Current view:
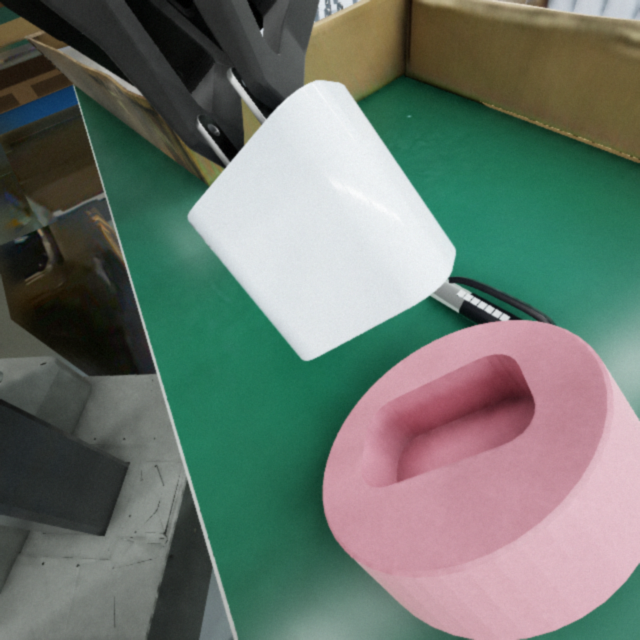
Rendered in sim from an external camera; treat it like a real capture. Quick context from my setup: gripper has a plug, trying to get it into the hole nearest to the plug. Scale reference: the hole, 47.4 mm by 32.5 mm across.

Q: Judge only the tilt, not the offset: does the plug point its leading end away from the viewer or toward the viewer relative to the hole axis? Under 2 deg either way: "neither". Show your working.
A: If it were straight, the plug would be seen about 72° from end-on
It's seen about 76° from end-on
Its back end leans 76 - 72 = 4° away from the viewer, so its leading end points toward the viewer
=> Toward
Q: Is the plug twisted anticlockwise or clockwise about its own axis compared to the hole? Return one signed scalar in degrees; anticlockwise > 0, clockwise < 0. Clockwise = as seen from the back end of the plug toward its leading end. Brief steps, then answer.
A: Across its leading end, its midline runs from [315, 343] to [456, 262]
Matched to the hole, that would run from [311, 348] to [456, 258]
So it's rolled about 9° clockwise
=> -9
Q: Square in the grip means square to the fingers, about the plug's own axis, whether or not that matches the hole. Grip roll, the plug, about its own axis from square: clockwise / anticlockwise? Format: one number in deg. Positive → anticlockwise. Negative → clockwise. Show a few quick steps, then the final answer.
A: Across its leading end, its midline runs from [315, 343] to [456, 262]
Square in the fingers, that would run from [311, 348] to [456, 258]
So it's rolled about 8° clockwise
=> -8
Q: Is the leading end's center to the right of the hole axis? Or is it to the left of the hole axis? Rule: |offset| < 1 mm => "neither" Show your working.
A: Leading end at [376, 308], hole at [436, 417]
Gap along the axis ≈ 34.2 mm
Pushed straight in, it lands at [454, 406]
Its miss has a component of 21.1 px to the right
Scale that way ≈ 3.84 px/mm
Offset = 21.1 / 3.84 = 5.5 mm
=> Right
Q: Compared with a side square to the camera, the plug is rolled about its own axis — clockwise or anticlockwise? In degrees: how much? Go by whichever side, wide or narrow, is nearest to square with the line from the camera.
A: Clockwise, 27 deg
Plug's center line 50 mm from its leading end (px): [240, 127]
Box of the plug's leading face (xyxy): [304, 251, 458, 363]
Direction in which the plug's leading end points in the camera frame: [0.61, 0.77, 0.17]
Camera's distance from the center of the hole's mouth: 10.6 cm
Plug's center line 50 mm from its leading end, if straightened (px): [232, 126]
